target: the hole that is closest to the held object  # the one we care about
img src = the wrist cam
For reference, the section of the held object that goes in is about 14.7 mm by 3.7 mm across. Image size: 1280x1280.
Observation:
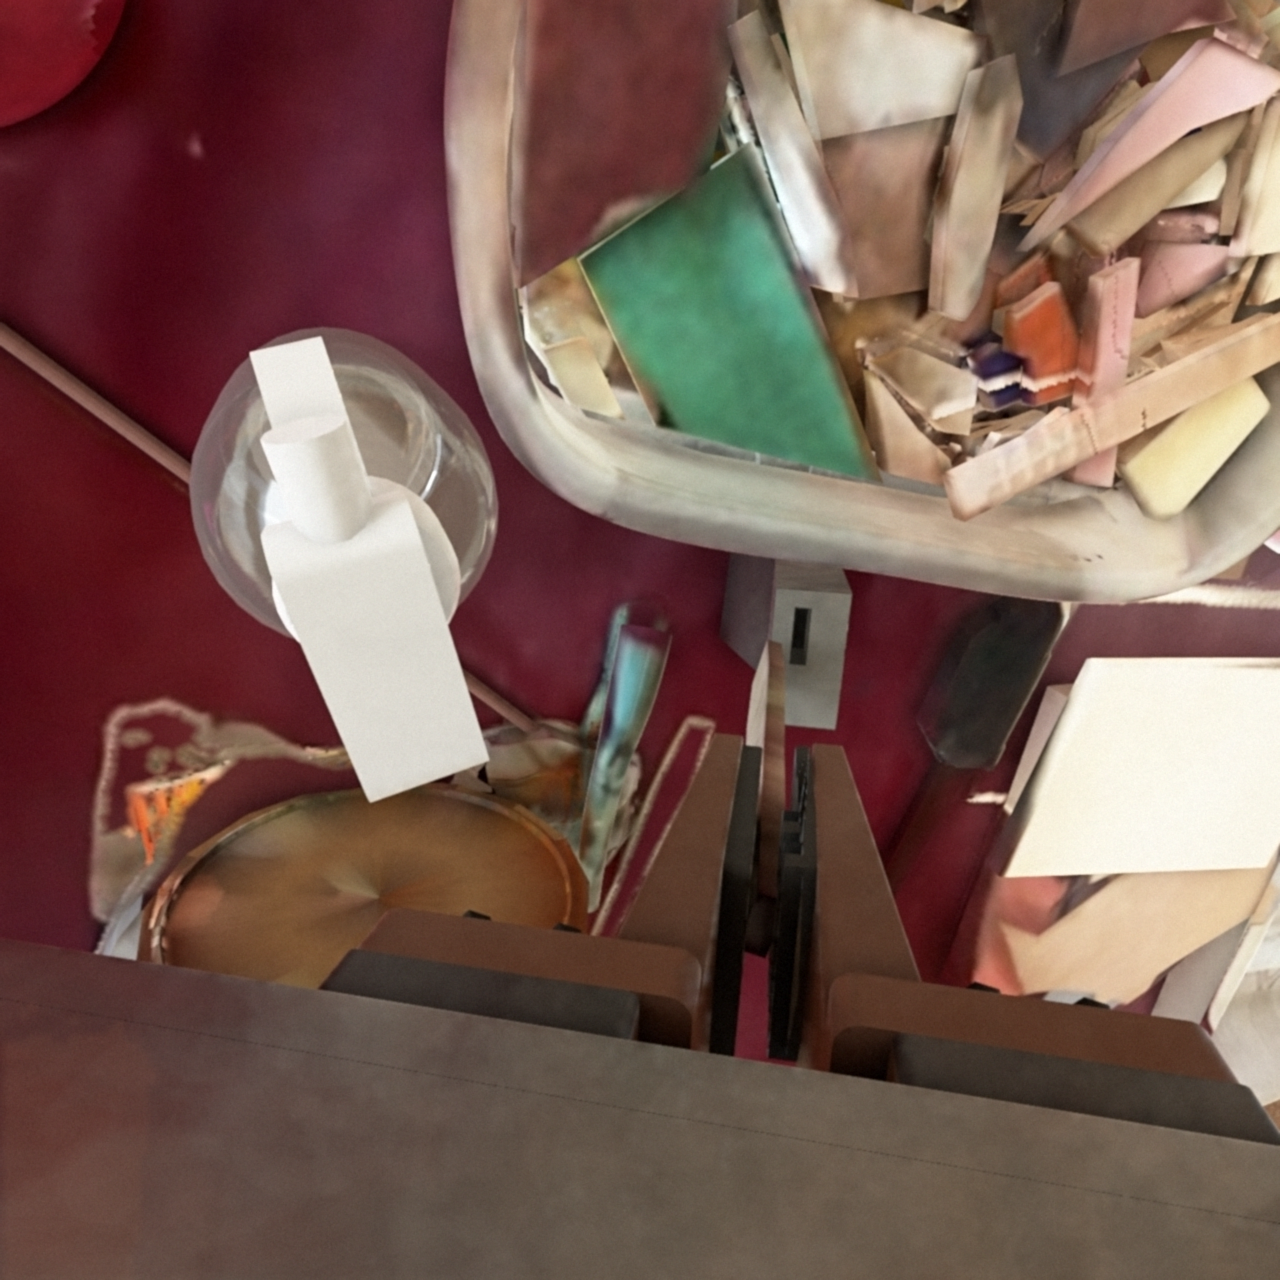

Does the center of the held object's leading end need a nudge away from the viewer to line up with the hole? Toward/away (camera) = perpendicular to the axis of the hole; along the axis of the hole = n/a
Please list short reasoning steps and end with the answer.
Leading end at x=767, y=663, hole at x=800, y=636
Gap along the axis ≈ 6.7 mm
Pushed straight in, it lands at x=767, y=655
Its miss has a component of 17.8 px away from the viewer
Scale that way ≈ 3.69 px/mm
Offset = 17.8 / 3.69 = 4.8 mm
Answer: No

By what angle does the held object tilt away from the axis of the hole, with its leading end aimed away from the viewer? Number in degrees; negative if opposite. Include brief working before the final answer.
If it were straight, the held object would be seen about 17° from end-on
It's seen about 17° from end-on
Its rear end leans 17 - 17 = 0°
Answer: 0

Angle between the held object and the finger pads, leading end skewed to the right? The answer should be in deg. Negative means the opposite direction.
-2

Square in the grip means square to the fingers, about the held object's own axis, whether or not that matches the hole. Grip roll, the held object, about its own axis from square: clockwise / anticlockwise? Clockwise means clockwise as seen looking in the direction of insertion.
Clockwise

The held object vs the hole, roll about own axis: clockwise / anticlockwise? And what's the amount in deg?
13 degrees clockwise

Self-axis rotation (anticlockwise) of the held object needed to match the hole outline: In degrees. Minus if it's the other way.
13
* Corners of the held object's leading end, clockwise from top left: x=767, y=638, x=781, y=642, x=766, y=687, x=752, y=683
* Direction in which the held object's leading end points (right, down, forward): [0.15, -0.26, 0.95]
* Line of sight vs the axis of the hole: 16 degrees
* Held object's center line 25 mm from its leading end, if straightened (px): x=766, y=696
